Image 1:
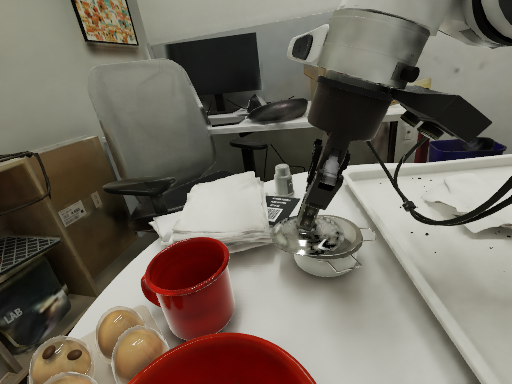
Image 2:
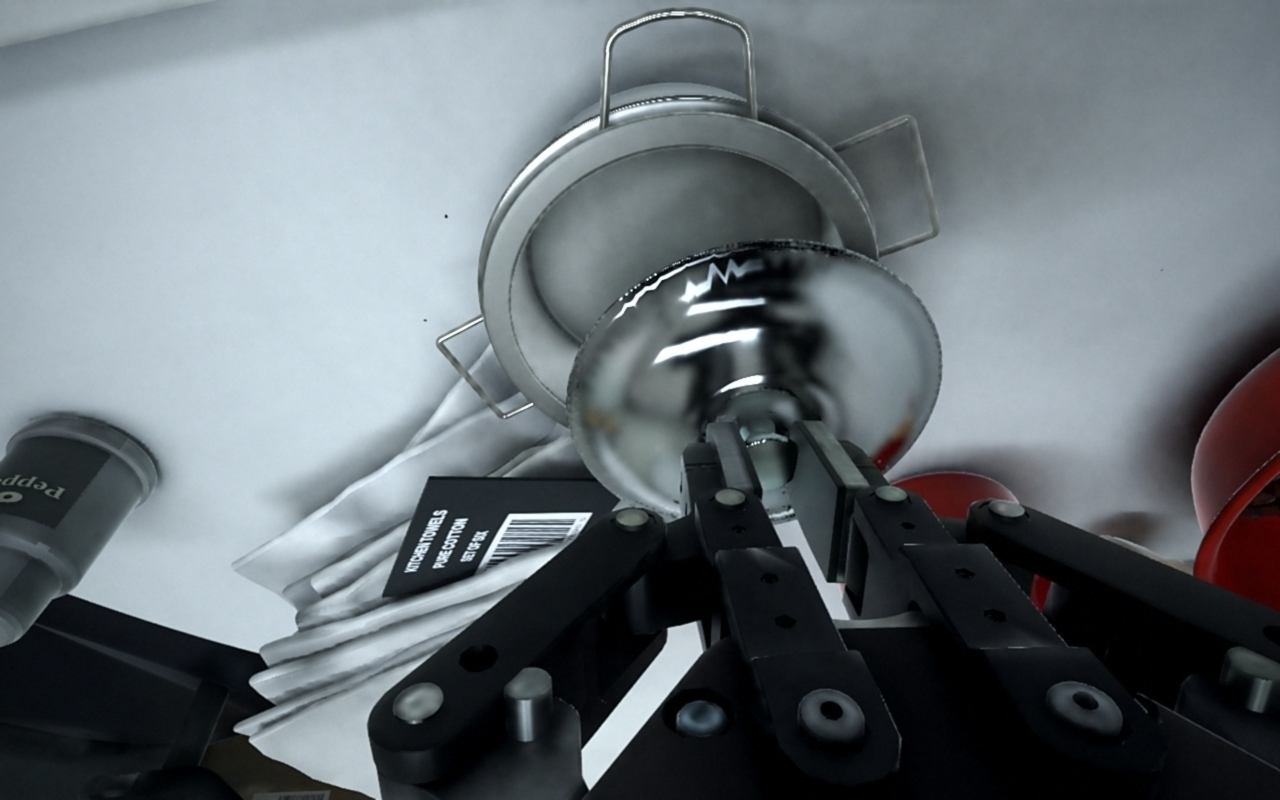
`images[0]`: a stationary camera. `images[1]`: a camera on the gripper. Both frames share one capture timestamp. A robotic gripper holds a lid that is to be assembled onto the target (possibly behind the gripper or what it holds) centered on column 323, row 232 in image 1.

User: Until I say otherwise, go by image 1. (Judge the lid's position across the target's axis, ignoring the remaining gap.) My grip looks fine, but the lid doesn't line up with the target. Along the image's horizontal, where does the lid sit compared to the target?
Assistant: To the left of it.
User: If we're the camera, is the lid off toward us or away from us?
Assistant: toward us
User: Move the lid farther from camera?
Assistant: Yes
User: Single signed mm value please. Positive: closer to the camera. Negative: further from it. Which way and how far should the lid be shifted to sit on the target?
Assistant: -17.5
